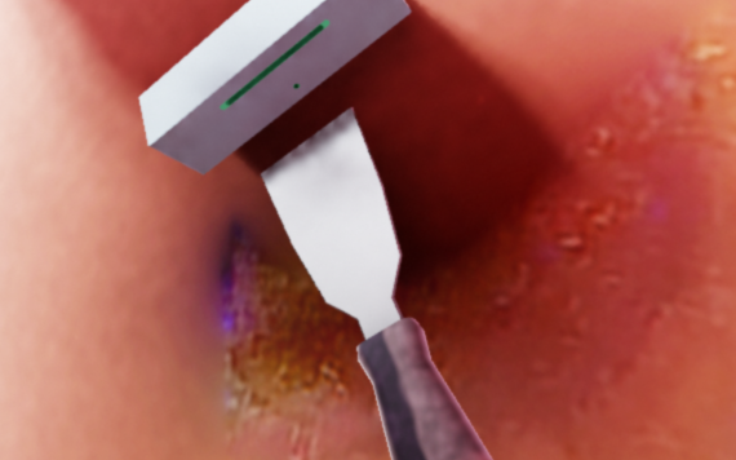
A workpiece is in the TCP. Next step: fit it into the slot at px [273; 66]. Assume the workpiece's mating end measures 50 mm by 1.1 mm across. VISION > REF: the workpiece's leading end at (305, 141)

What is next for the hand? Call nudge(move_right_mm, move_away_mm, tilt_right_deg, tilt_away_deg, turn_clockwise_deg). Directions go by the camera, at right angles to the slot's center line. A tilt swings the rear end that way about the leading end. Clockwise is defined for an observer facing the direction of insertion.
nudge(-0.7, -26.8, -1, -1, -1)

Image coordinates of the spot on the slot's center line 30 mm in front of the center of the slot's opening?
(293, 117)

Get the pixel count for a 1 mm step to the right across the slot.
2.5

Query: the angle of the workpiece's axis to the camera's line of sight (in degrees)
50

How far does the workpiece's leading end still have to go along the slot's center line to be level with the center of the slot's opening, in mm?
19.8 mm

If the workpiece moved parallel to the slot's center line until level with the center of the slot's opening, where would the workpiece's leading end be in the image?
(292, 110)

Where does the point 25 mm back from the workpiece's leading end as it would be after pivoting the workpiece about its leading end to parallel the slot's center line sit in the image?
(323, 186)
